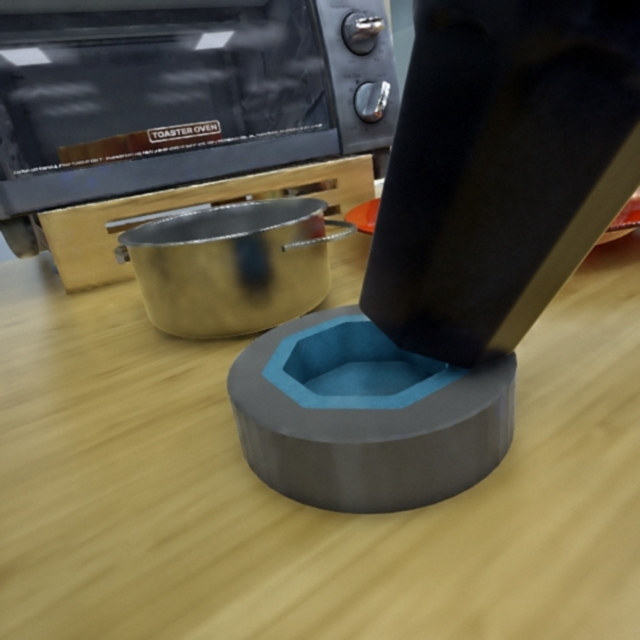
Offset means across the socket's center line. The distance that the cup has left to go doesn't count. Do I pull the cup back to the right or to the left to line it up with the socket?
left

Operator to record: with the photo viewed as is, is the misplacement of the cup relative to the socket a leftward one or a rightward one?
Rightward

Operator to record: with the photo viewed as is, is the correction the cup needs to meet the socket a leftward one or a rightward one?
Leftward

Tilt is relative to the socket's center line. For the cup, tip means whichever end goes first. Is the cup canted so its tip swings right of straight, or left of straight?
Left

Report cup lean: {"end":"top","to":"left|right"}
{"end":"top","to":"right"}

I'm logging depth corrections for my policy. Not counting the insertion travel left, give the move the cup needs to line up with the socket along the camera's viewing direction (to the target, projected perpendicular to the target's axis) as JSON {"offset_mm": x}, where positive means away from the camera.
{"offset_mm": -4}

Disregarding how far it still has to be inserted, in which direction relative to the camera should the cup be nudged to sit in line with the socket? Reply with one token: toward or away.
toward

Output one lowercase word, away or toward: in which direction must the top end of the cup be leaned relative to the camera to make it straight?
away

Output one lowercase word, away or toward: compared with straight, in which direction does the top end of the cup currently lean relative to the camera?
toward

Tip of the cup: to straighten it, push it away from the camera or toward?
Toward
